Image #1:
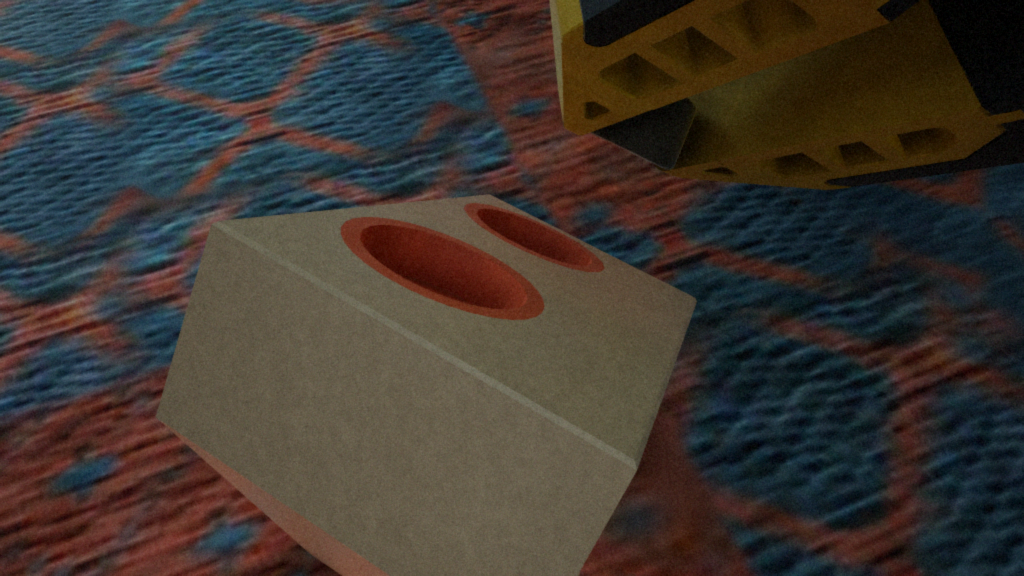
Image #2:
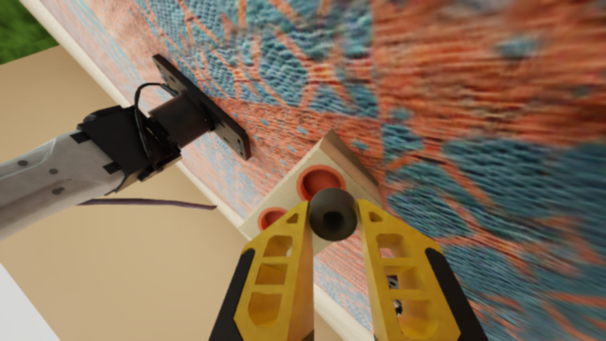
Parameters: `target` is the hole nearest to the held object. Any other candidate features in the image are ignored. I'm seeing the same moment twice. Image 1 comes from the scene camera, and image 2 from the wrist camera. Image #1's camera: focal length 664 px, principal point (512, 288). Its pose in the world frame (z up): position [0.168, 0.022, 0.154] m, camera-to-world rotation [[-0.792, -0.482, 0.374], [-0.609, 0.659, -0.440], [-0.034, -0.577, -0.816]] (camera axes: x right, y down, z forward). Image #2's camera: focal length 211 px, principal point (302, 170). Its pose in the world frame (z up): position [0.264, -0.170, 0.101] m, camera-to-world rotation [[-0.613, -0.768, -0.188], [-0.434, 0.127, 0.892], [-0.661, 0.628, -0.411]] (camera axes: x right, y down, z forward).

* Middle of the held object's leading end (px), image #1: (616, 145)
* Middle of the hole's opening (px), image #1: (534, 236)
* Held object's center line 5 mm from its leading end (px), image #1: (627, 123)
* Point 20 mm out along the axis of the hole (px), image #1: (574, 149)
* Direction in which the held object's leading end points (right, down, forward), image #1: [-0.42, 0.87, 0.24]
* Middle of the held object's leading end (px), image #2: (333, 208)
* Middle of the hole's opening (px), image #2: (320, 188)
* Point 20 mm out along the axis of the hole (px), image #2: (316, 203)
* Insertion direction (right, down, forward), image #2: [0.18, -0.37, 0.91]
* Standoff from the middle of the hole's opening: 0.024 m
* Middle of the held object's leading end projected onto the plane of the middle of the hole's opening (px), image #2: (335, 188)
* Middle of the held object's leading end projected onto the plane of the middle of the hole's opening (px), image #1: (569, 246)

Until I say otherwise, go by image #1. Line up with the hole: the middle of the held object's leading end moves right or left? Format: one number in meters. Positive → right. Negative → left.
-0.008

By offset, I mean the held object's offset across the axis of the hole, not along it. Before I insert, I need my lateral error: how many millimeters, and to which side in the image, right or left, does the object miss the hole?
8 mm, right

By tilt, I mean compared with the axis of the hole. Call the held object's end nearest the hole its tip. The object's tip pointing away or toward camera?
toward

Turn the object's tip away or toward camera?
away

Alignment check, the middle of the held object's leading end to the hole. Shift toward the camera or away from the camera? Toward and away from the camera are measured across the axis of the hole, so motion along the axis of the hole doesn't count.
Toward

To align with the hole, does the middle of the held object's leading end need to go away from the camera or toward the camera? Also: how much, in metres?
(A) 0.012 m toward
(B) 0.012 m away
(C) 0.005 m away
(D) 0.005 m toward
D

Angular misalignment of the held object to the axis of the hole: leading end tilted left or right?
Left

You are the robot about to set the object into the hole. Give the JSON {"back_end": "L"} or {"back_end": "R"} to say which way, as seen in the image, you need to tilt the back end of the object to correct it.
{"back_end": "L"}

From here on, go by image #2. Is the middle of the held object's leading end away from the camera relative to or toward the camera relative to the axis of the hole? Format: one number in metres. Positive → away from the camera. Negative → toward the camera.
-0.002

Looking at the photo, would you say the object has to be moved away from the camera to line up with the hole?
Yes

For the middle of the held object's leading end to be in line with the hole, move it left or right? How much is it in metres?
Left, 0.009 m

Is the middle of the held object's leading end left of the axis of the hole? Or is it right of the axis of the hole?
Right
